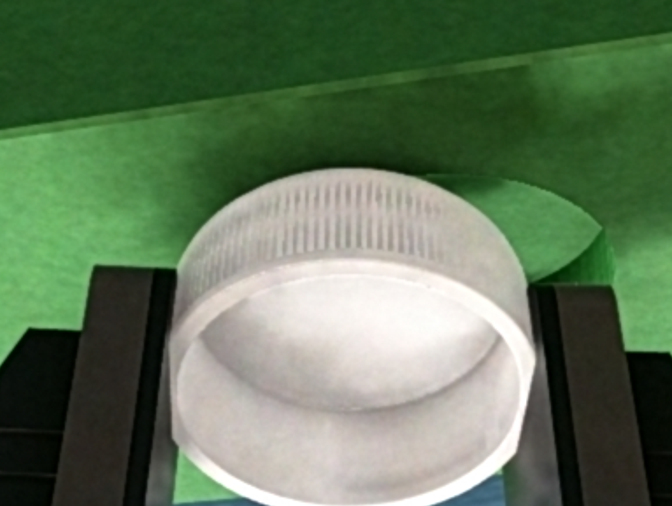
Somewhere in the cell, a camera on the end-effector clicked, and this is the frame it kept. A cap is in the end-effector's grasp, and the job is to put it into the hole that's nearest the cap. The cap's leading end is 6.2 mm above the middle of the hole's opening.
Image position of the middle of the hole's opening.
(442, 277)
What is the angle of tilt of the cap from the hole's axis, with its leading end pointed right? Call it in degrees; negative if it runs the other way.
-1.1
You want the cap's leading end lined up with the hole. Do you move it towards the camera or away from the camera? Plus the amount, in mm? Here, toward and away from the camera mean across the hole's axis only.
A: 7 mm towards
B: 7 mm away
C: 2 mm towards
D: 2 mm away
B
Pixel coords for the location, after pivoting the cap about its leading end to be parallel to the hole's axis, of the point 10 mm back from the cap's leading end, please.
(348, 388)
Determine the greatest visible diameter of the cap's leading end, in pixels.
341 px
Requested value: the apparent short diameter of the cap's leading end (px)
246 px
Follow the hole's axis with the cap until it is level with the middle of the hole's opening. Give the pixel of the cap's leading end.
(350, 234)
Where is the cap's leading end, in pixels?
(349, 291)
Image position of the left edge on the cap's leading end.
(179, 294)
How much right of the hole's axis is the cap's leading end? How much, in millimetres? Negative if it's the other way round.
-9
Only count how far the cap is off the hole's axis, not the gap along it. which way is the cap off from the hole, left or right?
left
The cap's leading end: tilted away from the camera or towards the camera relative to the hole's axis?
away
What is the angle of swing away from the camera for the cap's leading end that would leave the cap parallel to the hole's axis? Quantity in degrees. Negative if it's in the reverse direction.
-13.5
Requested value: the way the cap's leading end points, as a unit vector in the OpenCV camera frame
[-0.01, -0.73, 0.69]
